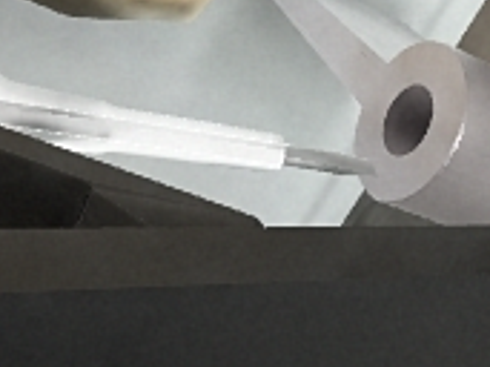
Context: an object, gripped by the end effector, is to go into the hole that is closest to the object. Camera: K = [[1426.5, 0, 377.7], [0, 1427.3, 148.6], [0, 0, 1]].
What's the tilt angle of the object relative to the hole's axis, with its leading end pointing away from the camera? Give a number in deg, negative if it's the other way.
-5.2

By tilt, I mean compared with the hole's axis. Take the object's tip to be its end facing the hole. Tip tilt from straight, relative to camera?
5.2° toward the camera.

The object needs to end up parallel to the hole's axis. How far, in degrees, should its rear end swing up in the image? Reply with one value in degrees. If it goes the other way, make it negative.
+11.0

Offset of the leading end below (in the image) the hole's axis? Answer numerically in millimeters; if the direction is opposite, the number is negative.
+9.1

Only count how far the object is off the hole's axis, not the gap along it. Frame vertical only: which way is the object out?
Toward the bottom
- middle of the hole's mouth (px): (407, 120)
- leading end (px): (372, 168)
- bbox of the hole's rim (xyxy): [382, 84, 433, 156]
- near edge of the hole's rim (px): (429, 128)
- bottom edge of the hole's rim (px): (393, 155)
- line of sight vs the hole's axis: 53.8°
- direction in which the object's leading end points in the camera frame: [0.86, 0.13, 0.49]
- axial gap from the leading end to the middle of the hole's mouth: 4.5 mm
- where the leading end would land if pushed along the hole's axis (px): (393, 176)
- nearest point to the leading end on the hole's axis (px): (386, 111)
